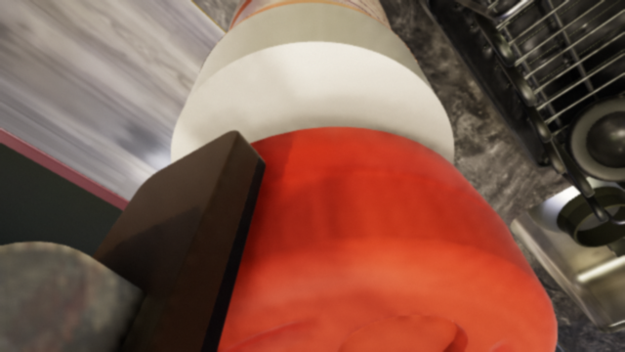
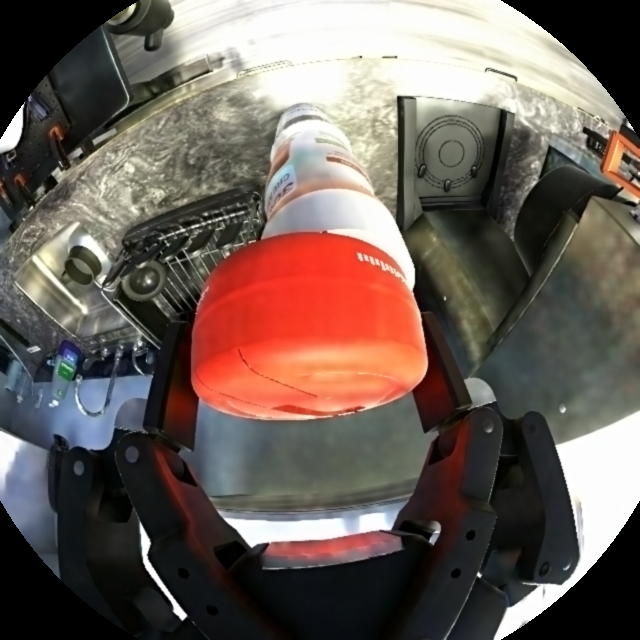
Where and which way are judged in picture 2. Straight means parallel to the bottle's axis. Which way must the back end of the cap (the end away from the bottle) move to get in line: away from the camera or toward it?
Toward it
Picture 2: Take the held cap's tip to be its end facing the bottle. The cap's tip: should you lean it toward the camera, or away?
away
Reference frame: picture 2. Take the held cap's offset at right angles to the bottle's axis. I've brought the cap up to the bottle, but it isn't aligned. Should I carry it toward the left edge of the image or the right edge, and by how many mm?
The right edge, 13 mm
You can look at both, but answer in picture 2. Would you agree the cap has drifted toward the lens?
Yes
